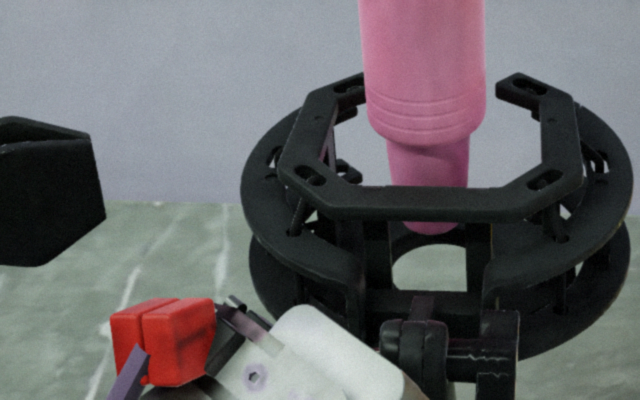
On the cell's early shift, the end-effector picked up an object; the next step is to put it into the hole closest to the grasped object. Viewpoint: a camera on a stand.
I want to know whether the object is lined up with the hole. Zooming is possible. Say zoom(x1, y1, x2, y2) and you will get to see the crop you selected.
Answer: zoom(260, 0, 620, 360)
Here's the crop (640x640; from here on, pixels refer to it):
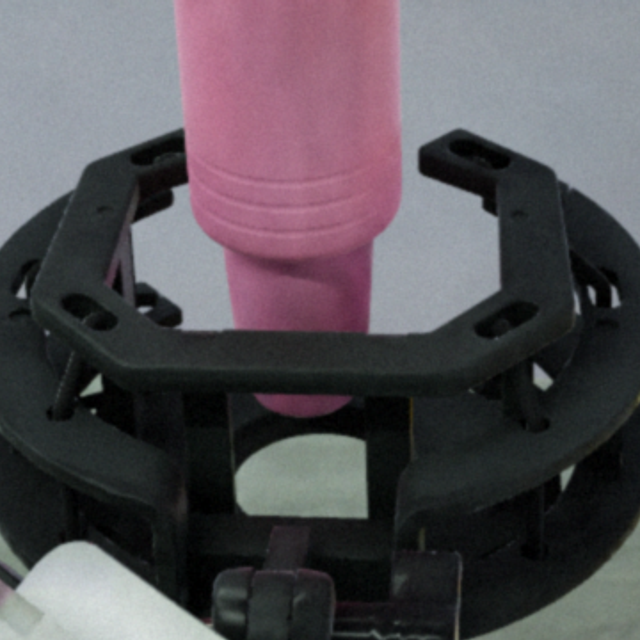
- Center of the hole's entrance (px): (316, 464)
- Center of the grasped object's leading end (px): (305, 389)
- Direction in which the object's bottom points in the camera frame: [0.08, 0.80, 0.59]
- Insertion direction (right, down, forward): [0.06, 0.81, 0.58]
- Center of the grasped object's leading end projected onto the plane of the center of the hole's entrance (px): (306, 446)
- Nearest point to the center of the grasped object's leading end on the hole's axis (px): (315, 407)
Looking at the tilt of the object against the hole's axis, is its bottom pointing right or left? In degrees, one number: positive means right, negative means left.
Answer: 1
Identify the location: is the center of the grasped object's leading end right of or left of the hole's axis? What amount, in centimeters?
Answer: Left, 0.15 cm
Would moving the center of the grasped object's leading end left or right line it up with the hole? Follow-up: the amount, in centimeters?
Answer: Right, 0.15 cm
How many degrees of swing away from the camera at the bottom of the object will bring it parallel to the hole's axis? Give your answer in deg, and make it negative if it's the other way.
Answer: -1
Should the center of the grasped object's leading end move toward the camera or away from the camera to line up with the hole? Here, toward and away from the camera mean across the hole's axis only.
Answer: Toward
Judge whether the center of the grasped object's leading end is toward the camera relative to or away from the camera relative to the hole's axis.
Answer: Away
